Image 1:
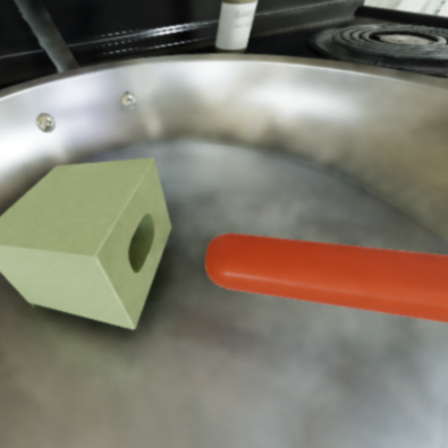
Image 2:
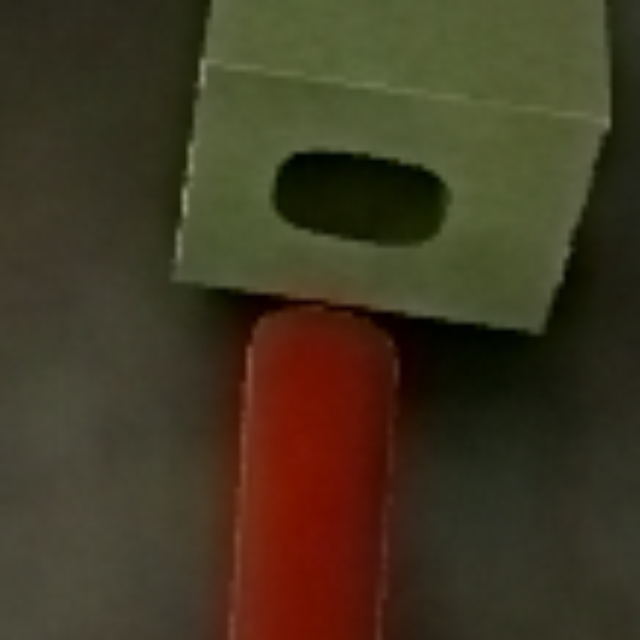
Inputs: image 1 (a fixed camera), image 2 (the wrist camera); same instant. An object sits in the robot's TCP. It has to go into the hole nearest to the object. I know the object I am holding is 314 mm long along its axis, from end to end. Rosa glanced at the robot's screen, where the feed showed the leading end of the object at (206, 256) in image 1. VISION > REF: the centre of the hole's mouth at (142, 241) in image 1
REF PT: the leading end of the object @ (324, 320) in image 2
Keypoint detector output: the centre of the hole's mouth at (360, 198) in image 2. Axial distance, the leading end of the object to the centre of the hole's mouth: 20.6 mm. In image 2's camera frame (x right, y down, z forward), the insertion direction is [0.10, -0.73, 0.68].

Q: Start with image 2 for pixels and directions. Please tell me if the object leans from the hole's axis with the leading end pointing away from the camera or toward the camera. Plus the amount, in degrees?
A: Toward, 4 deg
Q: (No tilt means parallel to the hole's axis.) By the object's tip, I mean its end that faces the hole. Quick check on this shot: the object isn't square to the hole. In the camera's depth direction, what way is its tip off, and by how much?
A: Toward the camera, 4°
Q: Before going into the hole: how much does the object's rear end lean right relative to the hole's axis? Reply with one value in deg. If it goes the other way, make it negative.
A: +1
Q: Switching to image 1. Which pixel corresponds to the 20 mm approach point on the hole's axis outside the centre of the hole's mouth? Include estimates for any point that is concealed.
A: (206, 246)
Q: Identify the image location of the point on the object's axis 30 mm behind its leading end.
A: (340, 273)
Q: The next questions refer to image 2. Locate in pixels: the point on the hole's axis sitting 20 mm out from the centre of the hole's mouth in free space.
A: (352, 315)
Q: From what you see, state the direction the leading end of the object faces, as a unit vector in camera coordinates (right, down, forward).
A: [0.09, -0.78, 0.62]
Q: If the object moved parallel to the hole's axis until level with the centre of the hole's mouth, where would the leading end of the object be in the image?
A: (334, 199)
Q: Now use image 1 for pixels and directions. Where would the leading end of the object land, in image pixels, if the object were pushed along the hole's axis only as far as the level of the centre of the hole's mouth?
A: (140, 250)
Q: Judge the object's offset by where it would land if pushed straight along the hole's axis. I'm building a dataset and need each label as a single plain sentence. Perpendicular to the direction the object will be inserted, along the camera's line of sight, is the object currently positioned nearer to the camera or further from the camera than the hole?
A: It is positioned nearer to the camera.
